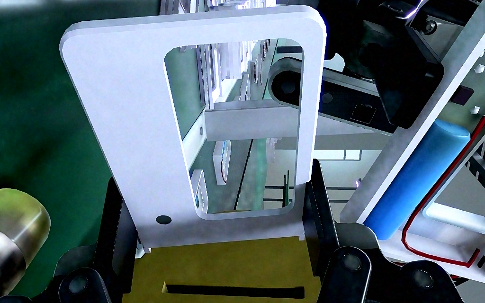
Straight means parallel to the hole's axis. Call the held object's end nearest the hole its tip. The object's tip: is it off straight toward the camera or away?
Away, by 9°.
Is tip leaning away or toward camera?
away
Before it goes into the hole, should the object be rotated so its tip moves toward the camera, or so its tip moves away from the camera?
It should be rotated so its tip moves toward the camera.
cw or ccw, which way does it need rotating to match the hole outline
cw
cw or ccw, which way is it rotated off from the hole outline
ccw
